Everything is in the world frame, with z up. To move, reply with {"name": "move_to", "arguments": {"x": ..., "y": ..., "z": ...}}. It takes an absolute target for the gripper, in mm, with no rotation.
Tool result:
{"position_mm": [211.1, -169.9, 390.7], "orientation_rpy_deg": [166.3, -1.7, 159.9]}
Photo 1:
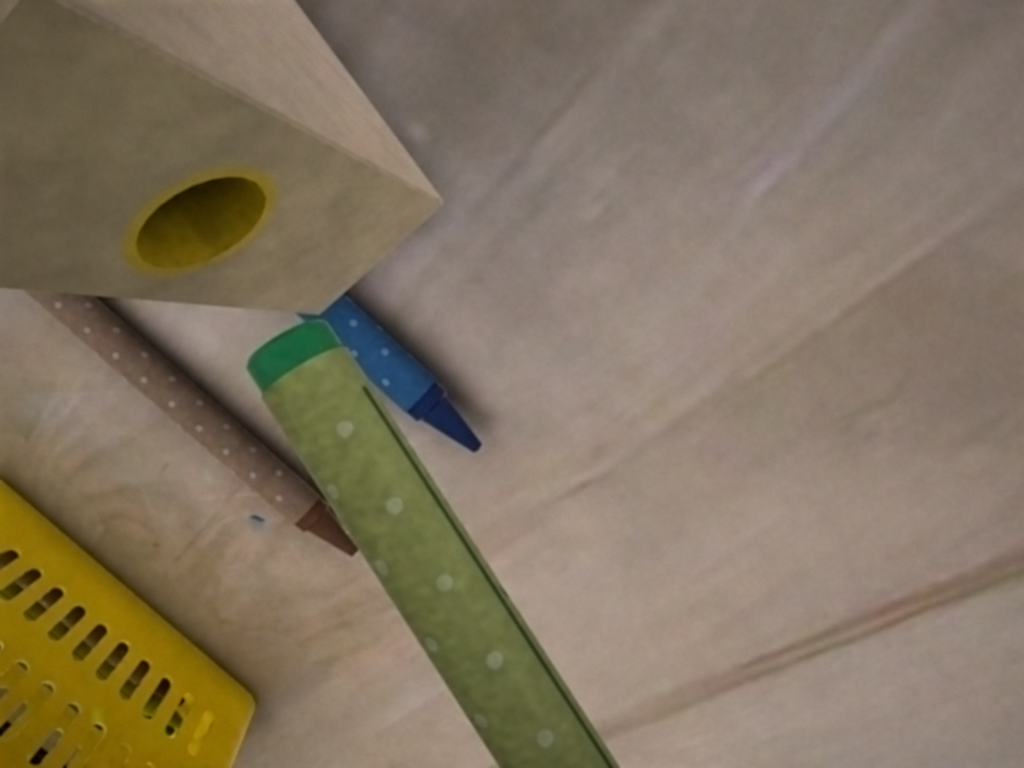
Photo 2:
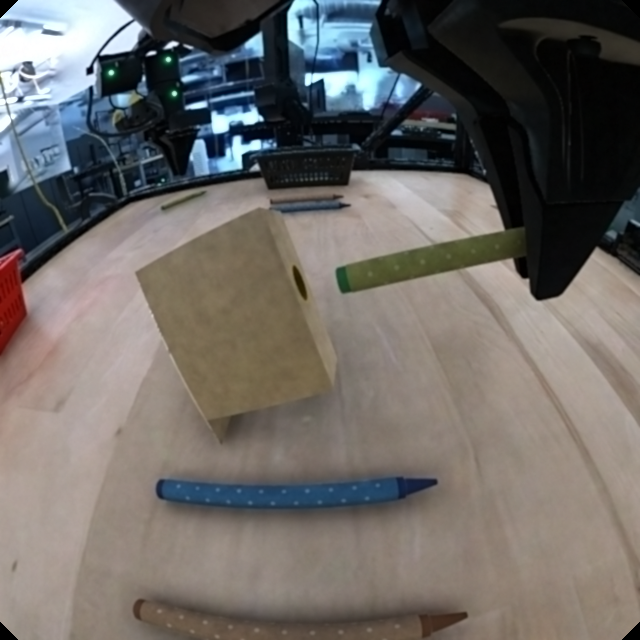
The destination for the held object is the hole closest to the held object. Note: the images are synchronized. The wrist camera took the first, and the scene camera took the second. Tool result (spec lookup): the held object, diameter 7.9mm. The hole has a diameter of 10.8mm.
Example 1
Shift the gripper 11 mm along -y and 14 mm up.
{"name": "move_to", "arguments": {"x": 211.1, "y": -180.9, "z": 404.7}}
